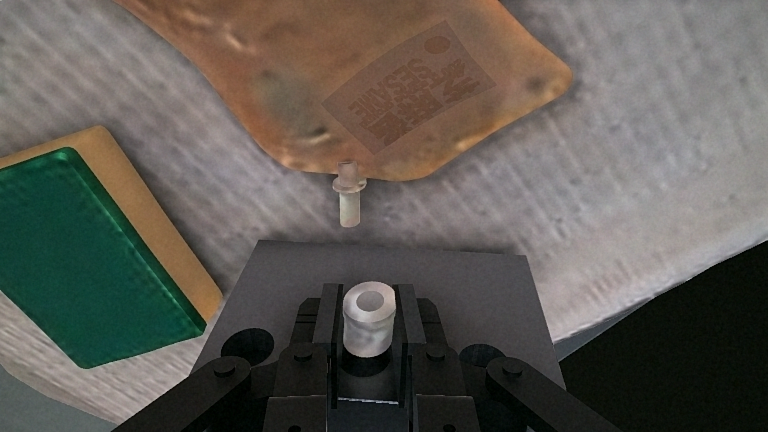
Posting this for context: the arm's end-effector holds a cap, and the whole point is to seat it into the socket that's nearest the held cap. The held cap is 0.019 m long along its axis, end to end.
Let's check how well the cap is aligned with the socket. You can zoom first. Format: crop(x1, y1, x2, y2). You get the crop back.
crop(310, 270, 450, 410)
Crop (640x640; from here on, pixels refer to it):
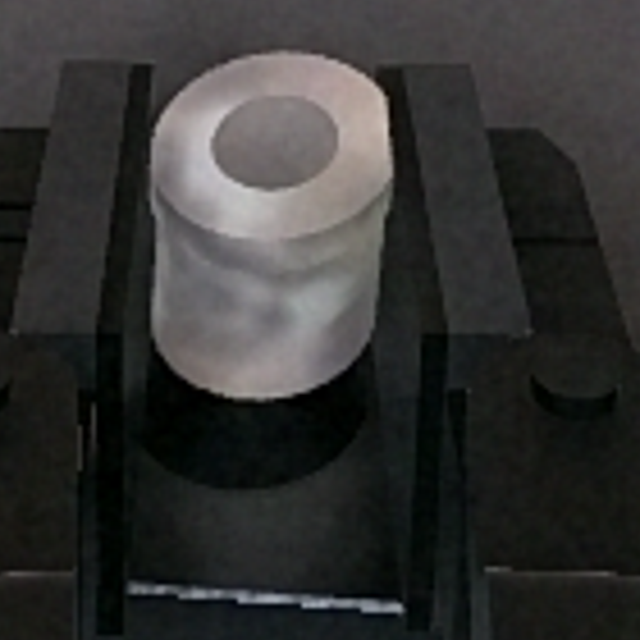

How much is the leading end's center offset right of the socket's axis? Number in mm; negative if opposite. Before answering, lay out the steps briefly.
Leading end at (258, 322), socket at (247, 391)
Gap along the axis ≈ 8.1 mm
Pushed straight in, it lands at (258, 398)
Its miss has a component of 11.0 px right
Scale that way ≈ 13.15 px/mm
Offset = 11.0 / 13.15 = 0.8 mm
=> 0.8

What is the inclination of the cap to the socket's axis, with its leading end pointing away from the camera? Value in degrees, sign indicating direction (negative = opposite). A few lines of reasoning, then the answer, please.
If it were straight, the cap would be seen about 44° from end-on
It's seen about 42° from end-on
Its tail end leans 44 - 42 = 2° closer to the camera, so its leading end points farther from the camera
=> 2
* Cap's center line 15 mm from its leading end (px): (270, 175)
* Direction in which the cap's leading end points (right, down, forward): [-0.07, 0.83, 0.55]
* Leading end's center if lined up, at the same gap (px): (247, 315)
